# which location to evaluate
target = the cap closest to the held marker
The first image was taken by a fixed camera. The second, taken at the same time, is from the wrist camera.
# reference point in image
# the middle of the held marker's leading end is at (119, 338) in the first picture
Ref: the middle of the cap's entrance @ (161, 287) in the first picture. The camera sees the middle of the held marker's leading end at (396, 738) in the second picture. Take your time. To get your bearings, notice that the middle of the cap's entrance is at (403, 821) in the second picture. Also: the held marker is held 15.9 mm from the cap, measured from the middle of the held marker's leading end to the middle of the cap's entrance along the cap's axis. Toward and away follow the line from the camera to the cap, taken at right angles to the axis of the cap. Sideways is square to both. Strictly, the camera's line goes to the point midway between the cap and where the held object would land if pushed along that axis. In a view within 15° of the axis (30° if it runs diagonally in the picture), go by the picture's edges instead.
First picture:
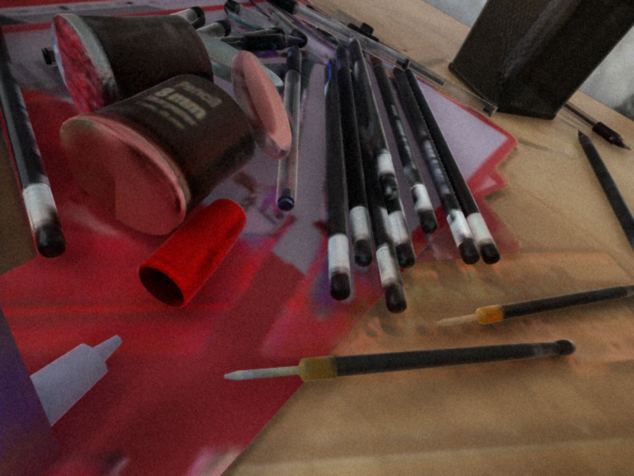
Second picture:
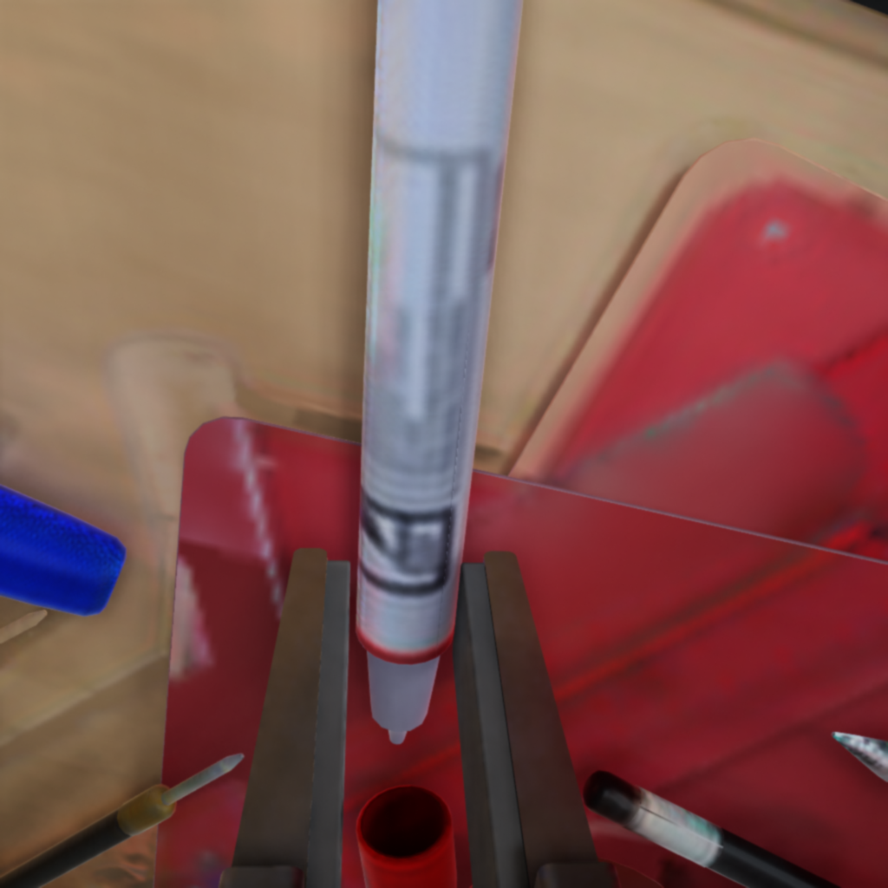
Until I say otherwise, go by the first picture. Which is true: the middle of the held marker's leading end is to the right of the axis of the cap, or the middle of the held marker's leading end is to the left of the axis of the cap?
right

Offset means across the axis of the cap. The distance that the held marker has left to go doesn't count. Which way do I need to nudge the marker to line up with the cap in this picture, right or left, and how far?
Left, 1 mm

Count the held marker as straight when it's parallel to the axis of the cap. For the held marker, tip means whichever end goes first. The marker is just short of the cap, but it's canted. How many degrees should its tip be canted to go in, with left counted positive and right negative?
+9°

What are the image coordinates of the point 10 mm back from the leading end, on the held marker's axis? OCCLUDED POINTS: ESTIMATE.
(81, 367)

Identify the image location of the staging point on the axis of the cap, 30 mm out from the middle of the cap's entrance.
(69, 382)

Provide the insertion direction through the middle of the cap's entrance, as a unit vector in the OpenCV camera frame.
[0.39, -0.60, 0.69]

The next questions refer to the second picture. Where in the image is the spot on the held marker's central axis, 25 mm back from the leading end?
(406, 625)

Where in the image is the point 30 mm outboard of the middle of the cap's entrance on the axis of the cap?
(388, 685)

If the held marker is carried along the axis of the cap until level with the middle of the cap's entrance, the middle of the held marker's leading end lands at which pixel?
(404, 806)

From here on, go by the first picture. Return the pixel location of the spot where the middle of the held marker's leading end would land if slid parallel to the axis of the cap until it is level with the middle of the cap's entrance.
(162, 293)
